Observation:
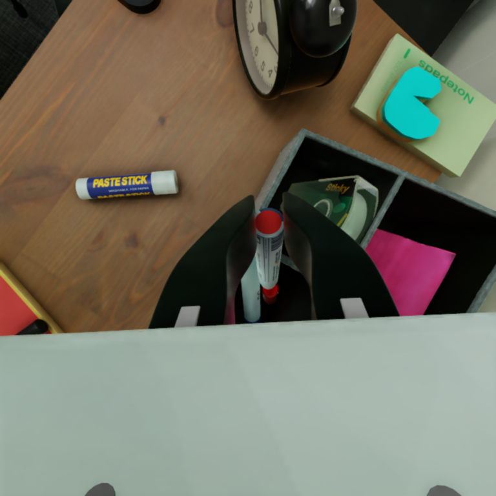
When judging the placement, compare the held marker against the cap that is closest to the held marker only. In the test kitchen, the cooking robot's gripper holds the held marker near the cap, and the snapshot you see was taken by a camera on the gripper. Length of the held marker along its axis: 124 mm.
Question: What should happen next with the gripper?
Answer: It's lined up and straight, so guide it straight in.

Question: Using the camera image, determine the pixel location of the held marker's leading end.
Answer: (268, 287)

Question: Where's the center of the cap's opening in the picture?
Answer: (270, 288)

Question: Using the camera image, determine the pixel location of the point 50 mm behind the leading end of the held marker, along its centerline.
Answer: (268, 269)

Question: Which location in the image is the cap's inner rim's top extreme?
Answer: (269, 281)

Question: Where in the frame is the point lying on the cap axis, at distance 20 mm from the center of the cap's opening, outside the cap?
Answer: (270, 282)

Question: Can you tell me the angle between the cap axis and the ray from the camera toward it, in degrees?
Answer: 15°

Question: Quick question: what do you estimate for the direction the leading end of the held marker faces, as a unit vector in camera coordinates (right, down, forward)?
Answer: [0.06, 0.38, 0.92]

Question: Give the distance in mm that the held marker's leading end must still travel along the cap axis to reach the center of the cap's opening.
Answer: Hard to tell from nearly end-on: about 0 to 23 mm. A side view would help.

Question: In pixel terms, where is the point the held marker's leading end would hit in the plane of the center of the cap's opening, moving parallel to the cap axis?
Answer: (268, 288)

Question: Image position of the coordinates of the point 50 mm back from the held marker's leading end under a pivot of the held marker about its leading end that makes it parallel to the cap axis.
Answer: (267, 270)

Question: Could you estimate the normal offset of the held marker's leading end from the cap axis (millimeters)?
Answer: 1.5 mm
